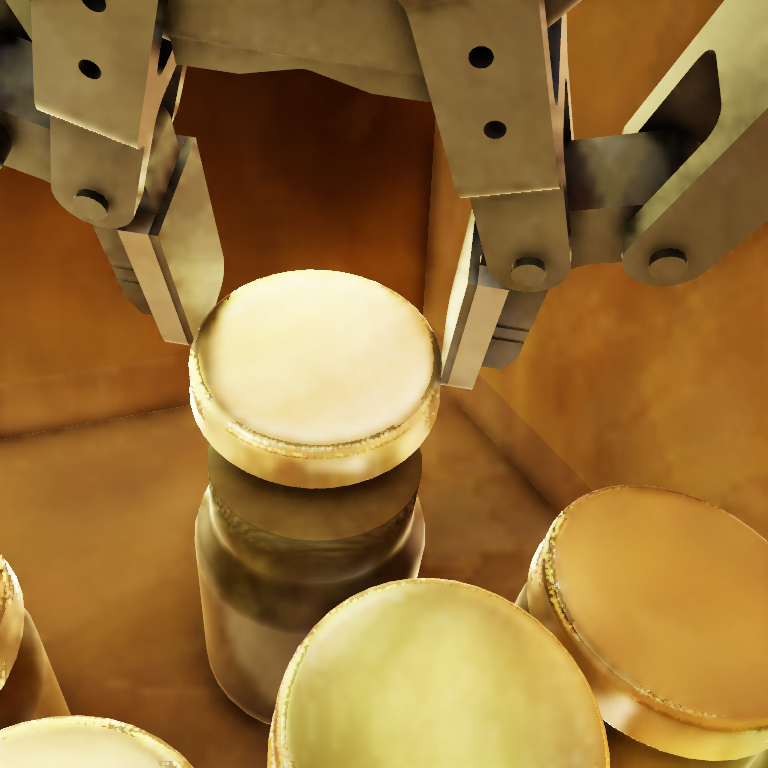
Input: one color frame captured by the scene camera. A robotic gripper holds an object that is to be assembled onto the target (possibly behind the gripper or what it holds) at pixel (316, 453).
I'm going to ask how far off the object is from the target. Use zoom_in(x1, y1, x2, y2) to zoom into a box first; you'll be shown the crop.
zoom_in(140, 200, 540, 600)
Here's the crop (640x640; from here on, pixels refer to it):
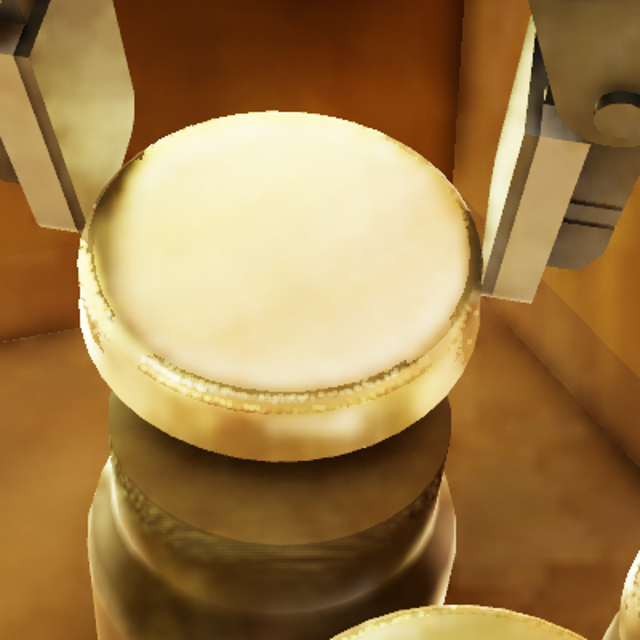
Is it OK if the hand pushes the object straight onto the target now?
No. Tilt the object's top 9° to the far side, pivoting on its leading end. Move the object 0.8 mm right and 11.7 mm to the near side. Then push it straight on.
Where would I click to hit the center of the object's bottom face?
[283, 295]
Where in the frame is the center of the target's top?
[283, 404]
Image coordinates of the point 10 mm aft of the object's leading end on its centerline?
[285, 243]
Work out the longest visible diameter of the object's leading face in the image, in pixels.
397
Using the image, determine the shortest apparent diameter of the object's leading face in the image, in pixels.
304
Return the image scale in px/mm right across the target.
7.9
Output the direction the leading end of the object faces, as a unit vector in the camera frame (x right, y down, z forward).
[-0.09, 0.64, 0.76]
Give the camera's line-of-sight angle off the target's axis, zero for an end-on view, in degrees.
43
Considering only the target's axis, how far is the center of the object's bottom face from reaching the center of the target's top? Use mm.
8.2 mm
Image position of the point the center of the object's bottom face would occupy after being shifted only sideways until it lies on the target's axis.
[286, 358]
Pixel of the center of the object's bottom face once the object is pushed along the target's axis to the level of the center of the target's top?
[280, 340]
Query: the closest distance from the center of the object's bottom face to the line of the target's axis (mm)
11.8
